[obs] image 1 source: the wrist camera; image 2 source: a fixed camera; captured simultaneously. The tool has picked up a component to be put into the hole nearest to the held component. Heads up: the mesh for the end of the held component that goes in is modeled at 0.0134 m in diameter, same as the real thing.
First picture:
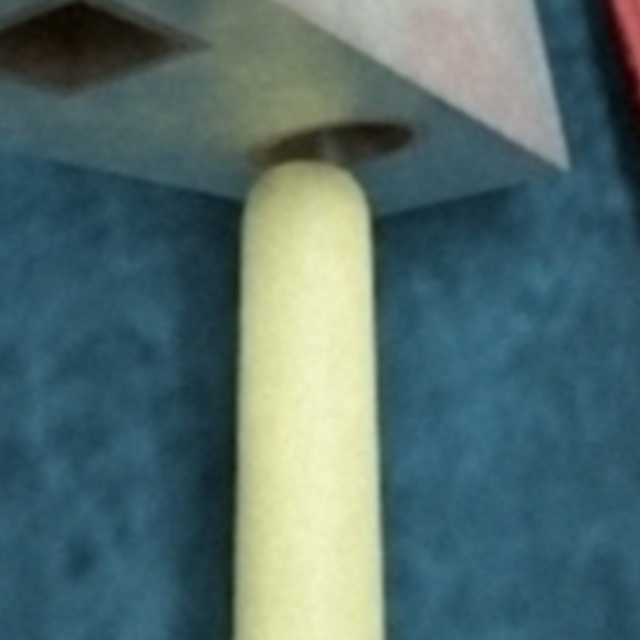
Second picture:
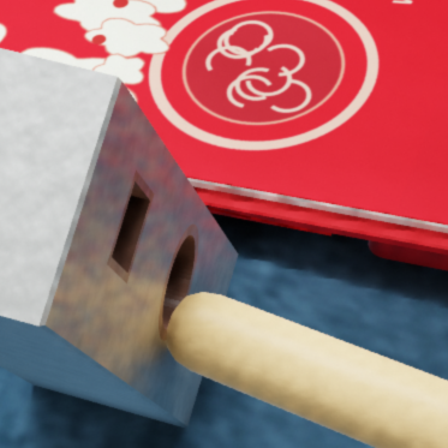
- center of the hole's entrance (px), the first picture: [338, 146]
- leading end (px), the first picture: [305, 164]
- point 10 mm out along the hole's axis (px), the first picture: [353, 243]
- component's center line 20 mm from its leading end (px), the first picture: [307, 355]
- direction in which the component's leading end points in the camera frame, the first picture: [-0.01, -0.96, 0.27]
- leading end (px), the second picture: [172, 319]
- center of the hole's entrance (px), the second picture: [179, 282]
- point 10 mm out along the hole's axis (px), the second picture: [238, 298]
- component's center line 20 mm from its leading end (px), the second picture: [285, 364]
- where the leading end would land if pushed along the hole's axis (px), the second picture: [172, 319]
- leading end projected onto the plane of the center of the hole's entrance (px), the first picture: [305, 164]
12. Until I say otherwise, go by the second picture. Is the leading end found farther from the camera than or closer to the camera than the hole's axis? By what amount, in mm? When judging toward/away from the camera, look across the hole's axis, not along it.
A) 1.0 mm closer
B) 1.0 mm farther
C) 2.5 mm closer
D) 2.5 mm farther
D
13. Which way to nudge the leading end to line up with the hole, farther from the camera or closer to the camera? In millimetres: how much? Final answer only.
2.5 mm closer
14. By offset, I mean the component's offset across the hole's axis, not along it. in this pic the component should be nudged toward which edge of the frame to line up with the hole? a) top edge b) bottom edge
a
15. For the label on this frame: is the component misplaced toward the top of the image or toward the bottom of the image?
Bottom
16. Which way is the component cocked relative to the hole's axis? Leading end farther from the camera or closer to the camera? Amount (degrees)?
4° farther
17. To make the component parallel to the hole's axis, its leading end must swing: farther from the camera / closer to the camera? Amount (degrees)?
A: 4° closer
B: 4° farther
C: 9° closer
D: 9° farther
A
